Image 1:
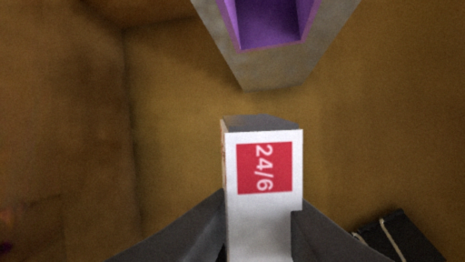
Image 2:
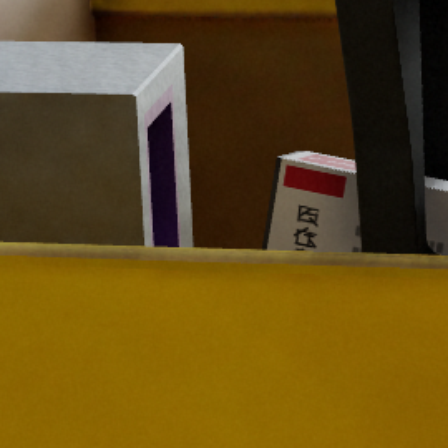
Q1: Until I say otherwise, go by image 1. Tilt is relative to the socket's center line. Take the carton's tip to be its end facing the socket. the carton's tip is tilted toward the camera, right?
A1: yes

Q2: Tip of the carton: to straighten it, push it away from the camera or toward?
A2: Away

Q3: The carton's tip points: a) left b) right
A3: b

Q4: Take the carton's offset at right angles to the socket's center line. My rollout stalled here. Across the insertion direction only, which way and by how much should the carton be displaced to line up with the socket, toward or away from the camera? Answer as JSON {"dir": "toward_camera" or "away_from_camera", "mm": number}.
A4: {"dir": "toward_camera", "mm": 4}

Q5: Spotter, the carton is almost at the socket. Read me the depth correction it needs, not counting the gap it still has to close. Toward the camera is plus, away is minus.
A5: +4 mm

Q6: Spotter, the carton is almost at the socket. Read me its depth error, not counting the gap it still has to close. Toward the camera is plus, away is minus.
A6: -4 mm

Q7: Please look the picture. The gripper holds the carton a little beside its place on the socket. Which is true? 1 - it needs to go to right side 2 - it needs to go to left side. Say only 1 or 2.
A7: 1
